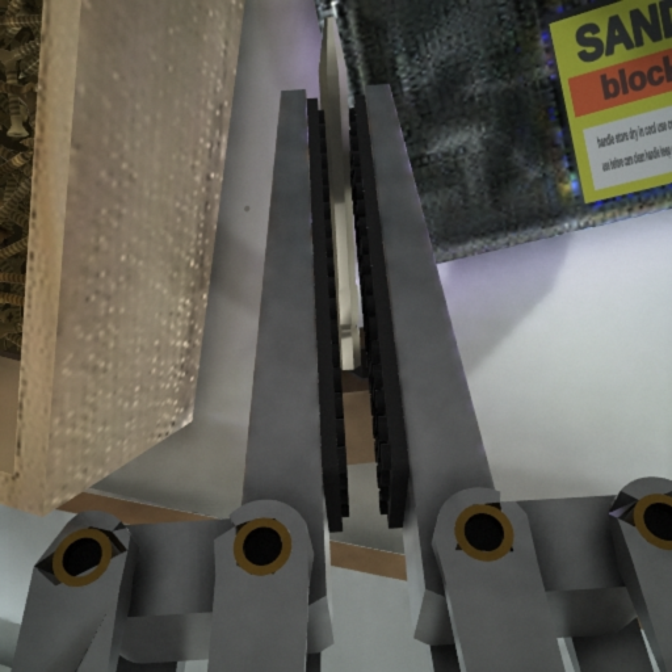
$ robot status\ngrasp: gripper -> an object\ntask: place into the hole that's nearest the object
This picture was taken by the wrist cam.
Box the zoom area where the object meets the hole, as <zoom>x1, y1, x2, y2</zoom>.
<zoom>280, 230, 470, 420</zoom>
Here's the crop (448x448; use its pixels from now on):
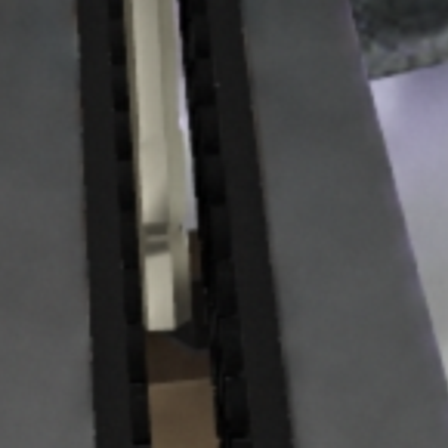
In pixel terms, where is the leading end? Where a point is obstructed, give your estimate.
[160, 313]
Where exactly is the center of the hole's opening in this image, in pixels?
[211, 312]
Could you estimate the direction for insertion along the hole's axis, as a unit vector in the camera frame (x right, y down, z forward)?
[0.12, 0.71, 0.70]
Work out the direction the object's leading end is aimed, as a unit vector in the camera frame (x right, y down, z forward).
[0.05, 0.86, 0.51]
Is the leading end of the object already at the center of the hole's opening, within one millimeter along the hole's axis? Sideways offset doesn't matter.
Yes
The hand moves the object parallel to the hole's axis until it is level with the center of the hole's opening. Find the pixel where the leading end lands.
[161, 318]
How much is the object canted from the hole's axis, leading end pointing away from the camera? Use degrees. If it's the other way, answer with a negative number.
-14
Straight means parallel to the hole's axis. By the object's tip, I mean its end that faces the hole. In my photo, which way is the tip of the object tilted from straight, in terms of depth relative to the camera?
Toward the camera
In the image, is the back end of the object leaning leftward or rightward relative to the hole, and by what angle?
Rightward, 5°
